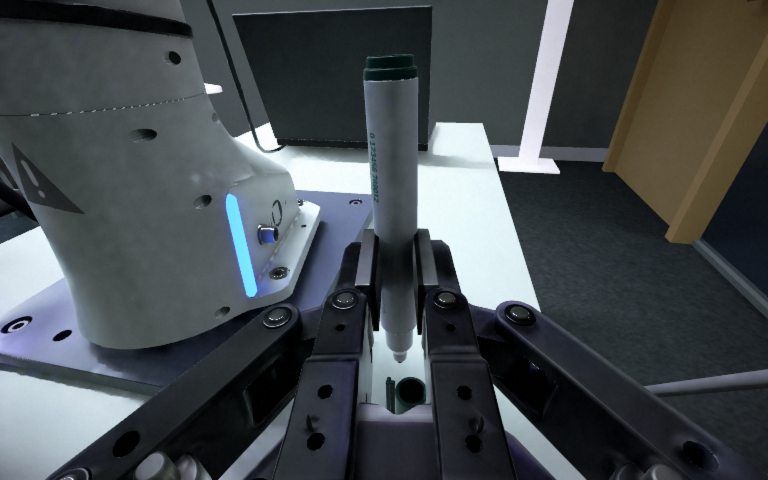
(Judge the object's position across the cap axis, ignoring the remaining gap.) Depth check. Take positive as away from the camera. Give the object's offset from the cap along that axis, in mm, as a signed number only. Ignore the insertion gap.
+6.0
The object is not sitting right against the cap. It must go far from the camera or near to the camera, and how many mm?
Near to the camera, by 6.0 mm.
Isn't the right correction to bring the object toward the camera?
Yes
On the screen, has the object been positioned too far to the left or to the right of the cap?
It has been positioned too far to the left.
